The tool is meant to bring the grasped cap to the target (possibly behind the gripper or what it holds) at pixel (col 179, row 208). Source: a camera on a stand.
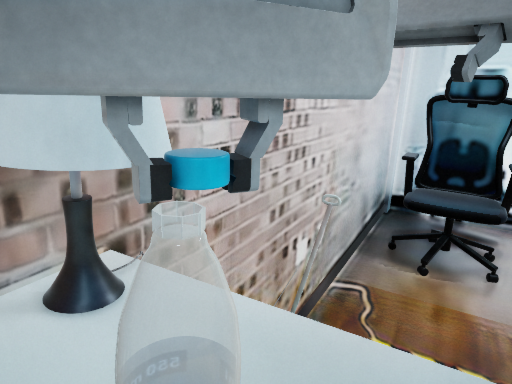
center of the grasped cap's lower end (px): (197, 182)
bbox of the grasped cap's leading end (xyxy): [165, 175, 229, 191]
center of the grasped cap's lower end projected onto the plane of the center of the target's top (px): (197, 206)
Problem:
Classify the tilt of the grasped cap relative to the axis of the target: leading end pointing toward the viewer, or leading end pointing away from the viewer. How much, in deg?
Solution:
1 degree toward
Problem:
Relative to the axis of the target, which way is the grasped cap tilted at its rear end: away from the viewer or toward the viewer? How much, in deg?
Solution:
1 degree away
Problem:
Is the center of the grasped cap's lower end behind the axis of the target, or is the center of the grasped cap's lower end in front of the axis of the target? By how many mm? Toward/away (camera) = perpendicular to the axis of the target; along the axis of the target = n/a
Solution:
2.4 mm behind
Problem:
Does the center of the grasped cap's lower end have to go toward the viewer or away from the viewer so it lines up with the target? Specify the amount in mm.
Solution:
2.4 mm toward
